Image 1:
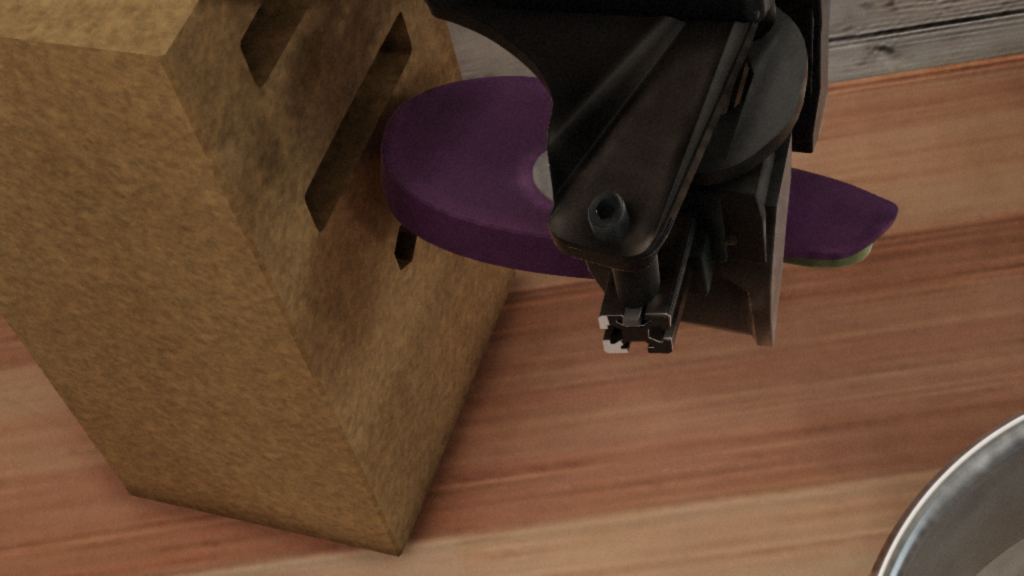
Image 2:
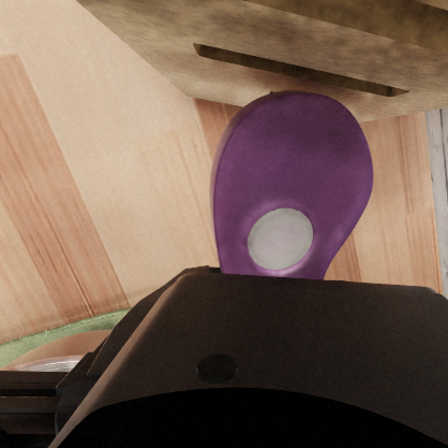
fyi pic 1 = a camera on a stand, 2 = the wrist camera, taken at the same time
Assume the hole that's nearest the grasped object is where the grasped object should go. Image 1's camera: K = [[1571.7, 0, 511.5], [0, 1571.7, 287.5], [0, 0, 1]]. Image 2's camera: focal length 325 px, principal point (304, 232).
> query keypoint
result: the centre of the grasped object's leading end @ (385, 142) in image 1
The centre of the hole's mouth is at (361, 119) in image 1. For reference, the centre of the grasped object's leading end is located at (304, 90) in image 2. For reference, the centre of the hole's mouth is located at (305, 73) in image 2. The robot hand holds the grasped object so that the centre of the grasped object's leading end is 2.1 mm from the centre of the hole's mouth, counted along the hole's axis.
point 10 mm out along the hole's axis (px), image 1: (415, 126)
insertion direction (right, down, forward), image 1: [-0.93, -0.15, 0.33]
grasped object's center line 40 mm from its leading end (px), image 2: (289, 245)
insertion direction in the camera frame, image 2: [0.16, -0.96, -0.23]
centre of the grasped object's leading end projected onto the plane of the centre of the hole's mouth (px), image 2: (306, 81)
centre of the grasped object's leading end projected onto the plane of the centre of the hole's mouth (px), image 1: (374, 140)

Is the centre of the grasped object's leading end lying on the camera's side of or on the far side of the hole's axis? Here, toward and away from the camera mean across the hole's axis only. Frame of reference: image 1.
far side

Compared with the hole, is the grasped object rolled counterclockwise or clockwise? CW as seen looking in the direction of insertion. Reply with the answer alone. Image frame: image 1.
clockwise

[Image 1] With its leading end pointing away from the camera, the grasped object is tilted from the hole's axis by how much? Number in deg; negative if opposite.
-11

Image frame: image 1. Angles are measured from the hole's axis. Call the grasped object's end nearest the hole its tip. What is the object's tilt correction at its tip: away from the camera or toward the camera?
The tip needs 11° away from the camera.

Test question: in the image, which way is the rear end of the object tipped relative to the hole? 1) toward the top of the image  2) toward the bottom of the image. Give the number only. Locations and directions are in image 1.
2

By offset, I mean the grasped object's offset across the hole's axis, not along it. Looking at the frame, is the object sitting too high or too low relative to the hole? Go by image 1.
Too low

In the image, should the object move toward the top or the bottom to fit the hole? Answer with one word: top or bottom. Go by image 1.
top

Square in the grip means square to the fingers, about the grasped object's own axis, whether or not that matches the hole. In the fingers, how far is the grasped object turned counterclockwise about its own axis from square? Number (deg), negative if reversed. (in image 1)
-17
